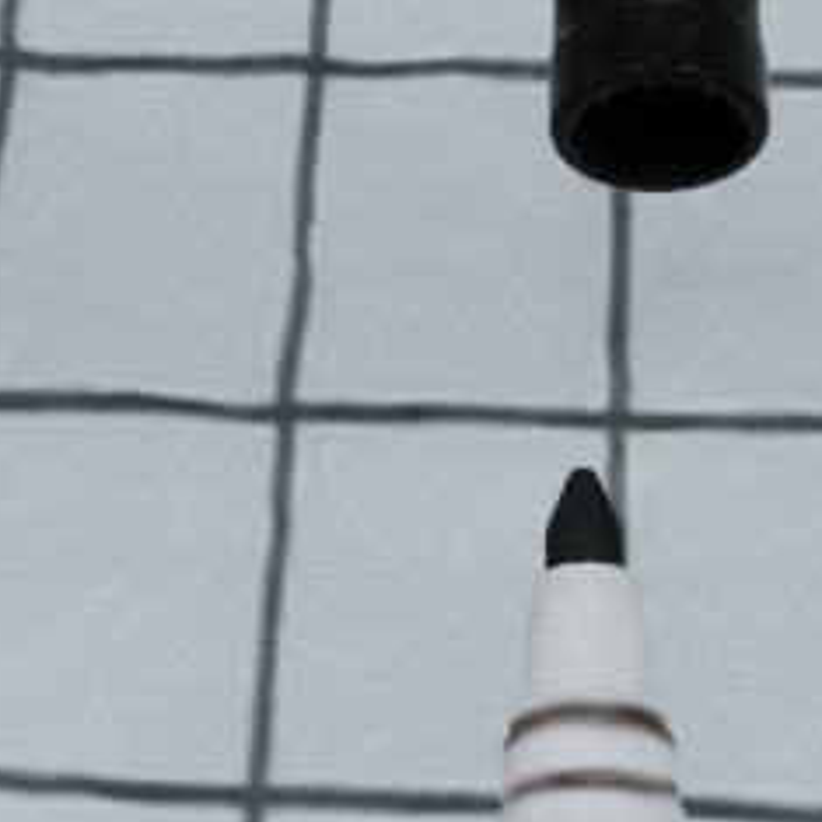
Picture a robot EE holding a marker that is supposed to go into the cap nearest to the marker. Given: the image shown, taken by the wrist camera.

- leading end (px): (582, 469)
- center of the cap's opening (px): (659, 136)
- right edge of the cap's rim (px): (748, 134)
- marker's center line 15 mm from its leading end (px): (587, 679)
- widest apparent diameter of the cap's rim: 177 px
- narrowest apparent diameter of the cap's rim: 99 px
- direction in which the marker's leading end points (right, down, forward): [-0.03, -0.93, 0.37]
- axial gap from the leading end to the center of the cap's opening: 28 mm
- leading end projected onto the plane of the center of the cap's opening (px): (578, 122)
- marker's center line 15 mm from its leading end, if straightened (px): (585, 673)

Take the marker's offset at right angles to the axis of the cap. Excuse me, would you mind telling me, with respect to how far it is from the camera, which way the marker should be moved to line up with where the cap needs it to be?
Farther from the camera

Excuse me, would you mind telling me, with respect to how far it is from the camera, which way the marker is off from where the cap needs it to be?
Too near the camera

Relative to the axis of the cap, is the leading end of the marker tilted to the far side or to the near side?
near side

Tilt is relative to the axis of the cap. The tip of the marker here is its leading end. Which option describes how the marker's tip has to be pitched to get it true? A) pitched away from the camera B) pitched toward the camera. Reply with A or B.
A

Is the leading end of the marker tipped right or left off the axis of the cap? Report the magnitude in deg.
1° left
